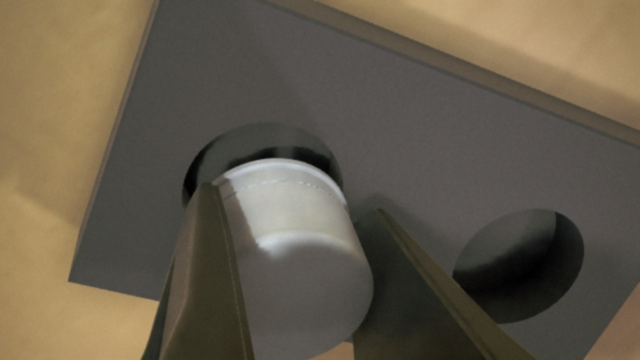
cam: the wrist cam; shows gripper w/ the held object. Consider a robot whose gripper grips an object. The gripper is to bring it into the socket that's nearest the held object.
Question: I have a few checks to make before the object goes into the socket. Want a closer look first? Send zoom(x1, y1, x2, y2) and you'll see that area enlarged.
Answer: zoom(110, 10, 460, 360)
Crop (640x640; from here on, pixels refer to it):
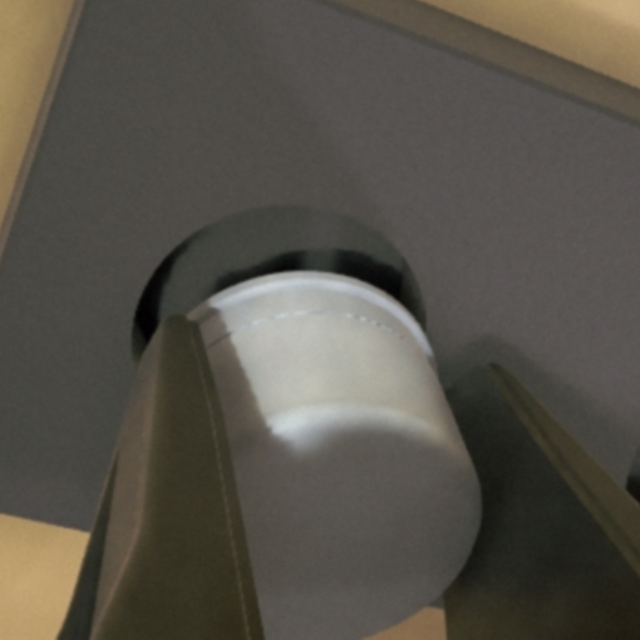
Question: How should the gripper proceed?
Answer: Tilt the object's tail end 5.0 deg to the near side, pivoting on its leading end. Move the object 3.4 mm to the near side. Then slide it straight in.
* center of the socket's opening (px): (282, 340)
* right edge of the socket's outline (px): (425, 307)
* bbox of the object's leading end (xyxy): [144, 269, 434, 504]
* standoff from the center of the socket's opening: 6.1 mm
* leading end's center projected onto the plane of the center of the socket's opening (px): (286, 366)
